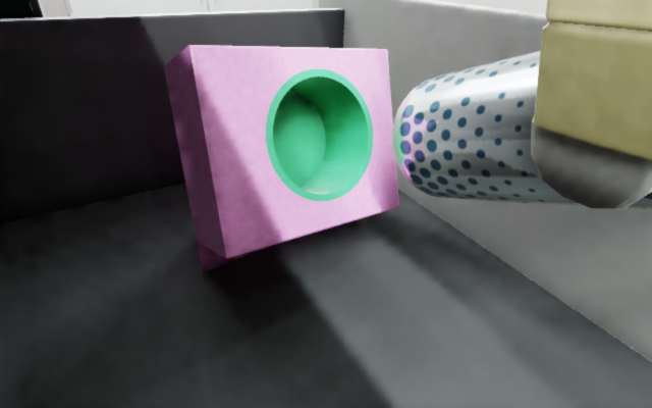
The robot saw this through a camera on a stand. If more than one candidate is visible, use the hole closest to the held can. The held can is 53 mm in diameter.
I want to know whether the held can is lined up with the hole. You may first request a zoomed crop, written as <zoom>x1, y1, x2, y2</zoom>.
<zoom>180, 0, 570, 390</zoom>
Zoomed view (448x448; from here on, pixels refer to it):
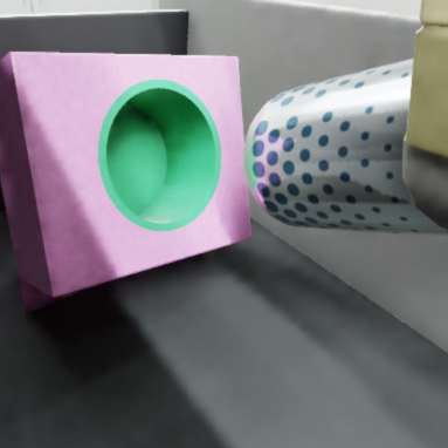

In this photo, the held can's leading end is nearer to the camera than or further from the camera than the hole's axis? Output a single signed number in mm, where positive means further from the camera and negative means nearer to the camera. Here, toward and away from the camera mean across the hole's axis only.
34.4

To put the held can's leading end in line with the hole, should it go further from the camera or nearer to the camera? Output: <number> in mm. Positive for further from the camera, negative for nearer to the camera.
-34.4

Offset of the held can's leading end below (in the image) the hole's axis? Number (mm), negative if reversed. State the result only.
4.2

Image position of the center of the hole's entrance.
(165, 157)

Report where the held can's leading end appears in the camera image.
(282, 160)

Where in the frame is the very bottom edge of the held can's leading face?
(284, 216)

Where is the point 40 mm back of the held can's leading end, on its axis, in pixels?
(378, 152)

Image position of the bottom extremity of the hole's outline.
(169, 222)

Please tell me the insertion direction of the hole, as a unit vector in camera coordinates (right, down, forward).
[-0.57, -0.10, 0.81]

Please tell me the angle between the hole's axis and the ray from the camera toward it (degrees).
35.0 deg

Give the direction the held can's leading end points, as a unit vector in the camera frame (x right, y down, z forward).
[-0.58, -0.07, 0.81]

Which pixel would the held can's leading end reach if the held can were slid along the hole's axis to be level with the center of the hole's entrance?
(226, 162)

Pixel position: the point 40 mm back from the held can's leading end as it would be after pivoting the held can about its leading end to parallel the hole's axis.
(377, 155)
